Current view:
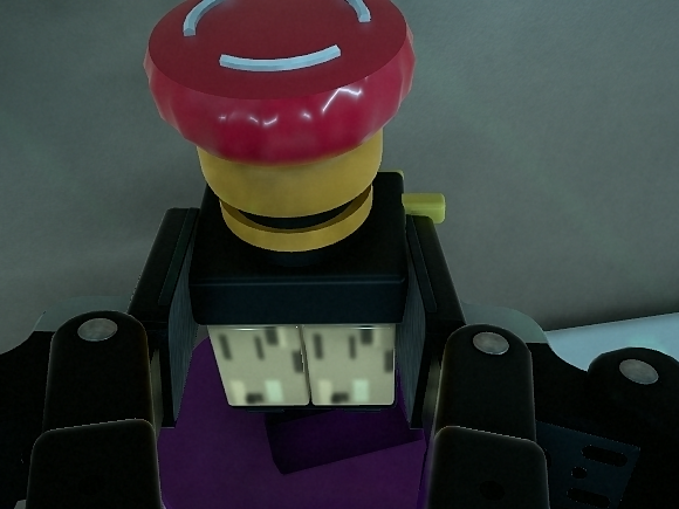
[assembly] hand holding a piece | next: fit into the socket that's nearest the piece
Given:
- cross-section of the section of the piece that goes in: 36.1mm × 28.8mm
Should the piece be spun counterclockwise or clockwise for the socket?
Counterclockwise

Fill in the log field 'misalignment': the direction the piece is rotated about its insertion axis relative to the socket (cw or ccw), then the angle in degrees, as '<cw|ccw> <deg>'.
cw 16.7

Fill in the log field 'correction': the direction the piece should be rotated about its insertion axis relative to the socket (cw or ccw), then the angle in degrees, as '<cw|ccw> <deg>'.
ccw 16.7

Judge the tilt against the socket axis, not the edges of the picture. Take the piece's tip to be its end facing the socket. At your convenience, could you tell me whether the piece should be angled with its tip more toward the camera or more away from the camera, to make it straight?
Toward

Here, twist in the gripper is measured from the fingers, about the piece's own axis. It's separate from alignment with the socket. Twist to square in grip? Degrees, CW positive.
-2.6°

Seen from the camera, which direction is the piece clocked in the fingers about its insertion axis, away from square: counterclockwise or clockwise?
clockwise

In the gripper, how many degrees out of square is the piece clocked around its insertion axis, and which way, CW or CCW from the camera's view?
2.6° CW

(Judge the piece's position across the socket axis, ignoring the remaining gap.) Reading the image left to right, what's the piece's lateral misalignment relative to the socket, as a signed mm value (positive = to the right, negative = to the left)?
-5.1 mm
